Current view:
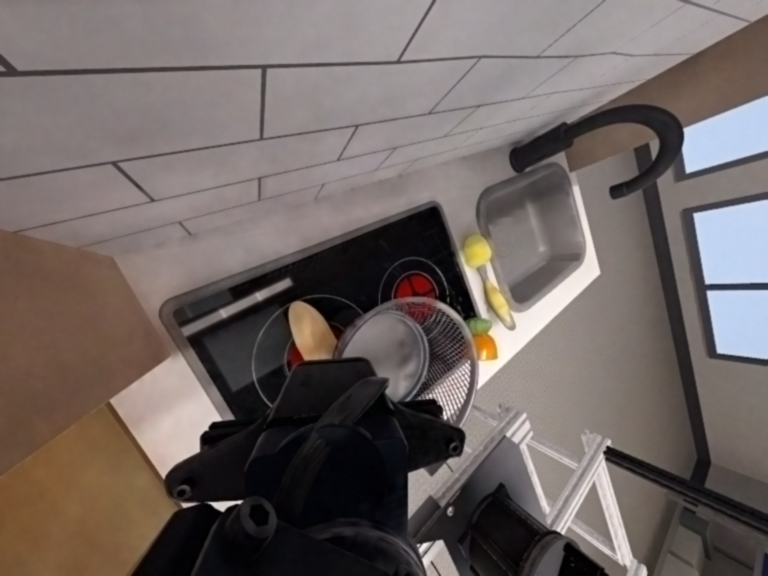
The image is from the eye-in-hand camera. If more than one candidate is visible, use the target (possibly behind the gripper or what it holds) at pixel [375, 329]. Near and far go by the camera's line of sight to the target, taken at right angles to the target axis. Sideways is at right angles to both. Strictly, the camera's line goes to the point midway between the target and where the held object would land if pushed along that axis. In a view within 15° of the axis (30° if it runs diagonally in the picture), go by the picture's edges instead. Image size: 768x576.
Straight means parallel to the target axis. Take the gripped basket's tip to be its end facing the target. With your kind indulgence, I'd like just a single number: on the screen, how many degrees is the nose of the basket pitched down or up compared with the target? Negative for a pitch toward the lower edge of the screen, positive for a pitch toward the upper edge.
+4°
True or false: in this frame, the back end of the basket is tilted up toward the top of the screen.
False
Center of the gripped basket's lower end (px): (382, 359)
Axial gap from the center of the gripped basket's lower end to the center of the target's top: 38.8 mm
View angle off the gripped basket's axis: 30°
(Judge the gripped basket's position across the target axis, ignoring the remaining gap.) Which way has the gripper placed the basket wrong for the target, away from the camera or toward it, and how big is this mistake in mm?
Toward the camera, 3.7 mm.
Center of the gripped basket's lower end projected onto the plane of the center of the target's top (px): (363, 350)
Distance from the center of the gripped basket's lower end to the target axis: 22.8 mm
